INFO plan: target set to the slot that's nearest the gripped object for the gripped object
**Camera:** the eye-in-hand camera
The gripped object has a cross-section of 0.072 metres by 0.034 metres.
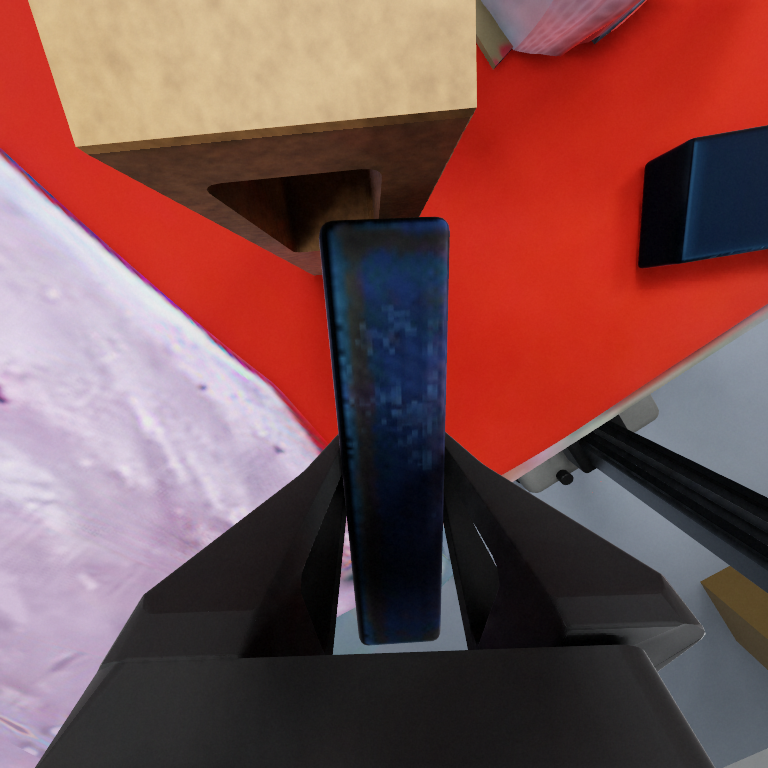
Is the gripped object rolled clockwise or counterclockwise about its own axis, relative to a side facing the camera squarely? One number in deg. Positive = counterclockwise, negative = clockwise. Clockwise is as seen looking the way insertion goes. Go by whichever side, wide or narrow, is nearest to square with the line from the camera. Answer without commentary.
-2
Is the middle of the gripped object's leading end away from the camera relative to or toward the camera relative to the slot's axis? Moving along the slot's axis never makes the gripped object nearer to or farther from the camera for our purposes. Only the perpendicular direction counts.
Away
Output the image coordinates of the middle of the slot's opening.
(322, 226)
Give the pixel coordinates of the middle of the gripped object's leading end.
(381, 240)
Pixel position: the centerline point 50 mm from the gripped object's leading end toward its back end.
(386, 374)
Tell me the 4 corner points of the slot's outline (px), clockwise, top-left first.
(197, 185), (382, 166), (376, 244), (295, 253)
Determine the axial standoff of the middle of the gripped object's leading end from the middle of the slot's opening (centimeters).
0.42 cm
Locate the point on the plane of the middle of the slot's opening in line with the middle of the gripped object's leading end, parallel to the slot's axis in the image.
(379, 227)
